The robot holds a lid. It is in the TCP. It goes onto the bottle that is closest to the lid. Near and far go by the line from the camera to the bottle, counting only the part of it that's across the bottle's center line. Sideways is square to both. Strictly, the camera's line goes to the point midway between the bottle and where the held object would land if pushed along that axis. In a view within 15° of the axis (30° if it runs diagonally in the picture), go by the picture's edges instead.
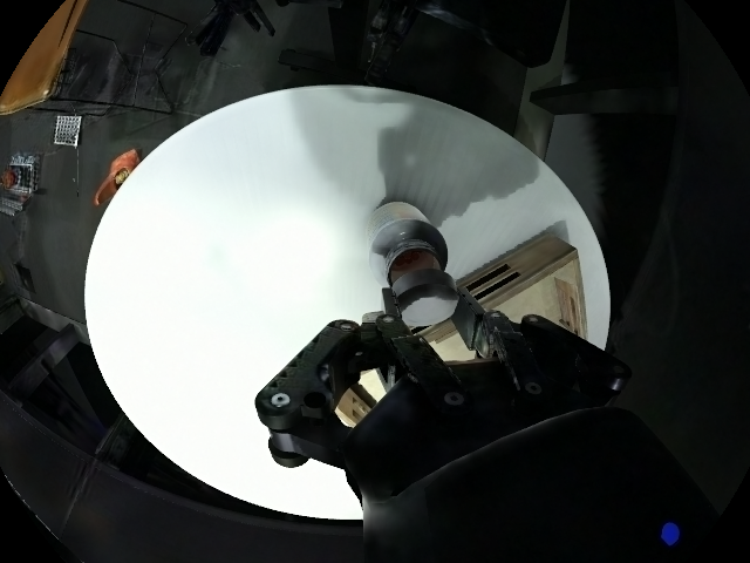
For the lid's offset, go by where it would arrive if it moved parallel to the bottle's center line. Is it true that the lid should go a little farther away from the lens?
No
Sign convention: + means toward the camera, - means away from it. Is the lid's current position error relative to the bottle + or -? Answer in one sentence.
The error is -.
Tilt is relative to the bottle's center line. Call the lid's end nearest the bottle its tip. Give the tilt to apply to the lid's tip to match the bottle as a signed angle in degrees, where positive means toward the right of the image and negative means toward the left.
-9°
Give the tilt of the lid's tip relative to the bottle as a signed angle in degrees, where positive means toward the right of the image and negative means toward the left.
+9°
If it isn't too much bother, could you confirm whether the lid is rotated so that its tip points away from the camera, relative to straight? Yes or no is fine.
No
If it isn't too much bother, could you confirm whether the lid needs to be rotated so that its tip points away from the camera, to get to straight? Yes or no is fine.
Yes
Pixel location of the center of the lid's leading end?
(423, 292)
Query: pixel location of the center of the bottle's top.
(416, 274)
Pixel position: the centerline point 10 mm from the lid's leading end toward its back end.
(425, 305)
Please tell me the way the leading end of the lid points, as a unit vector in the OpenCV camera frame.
[-0.04, -0.72, 0.69]
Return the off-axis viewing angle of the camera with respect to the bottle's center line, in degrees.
27°
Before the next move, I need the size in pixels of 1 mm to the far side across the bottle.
1.5
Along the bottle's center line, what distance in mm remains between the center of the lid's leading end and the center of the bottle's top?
9.6 mm
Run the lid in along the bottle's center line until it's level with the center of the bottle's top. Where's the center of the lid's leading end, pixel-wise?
(420, 285)
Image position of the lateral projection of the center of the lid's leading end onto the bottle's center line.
(419, 281)
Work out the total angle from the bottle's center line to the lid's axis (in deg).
20°
